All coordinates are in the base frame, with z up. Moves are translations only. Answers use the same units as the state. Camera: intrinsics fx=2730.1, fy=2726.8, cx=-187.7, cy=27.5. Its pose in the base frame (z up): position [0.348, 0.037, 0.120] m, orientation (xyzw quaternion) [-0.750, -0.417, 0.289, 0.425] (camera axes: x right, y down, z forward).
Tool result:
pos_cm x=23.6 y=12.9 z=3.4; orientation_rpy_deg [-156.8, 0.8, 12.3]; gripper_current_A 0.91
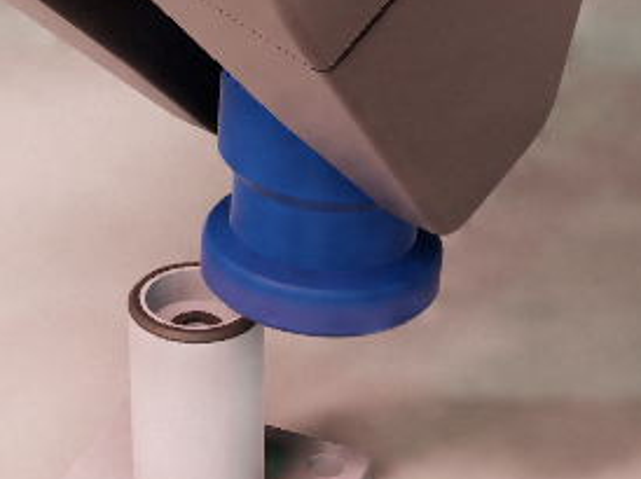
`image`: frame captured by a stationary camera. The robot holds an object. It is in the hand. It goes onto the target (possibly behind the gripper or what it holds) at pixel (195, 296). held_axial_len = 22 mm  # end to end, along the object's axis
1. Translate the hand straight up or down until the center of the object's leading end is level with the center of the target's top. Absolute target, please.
x=23.6 y=12.9 z=3.2

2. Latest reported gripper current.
0.91 A
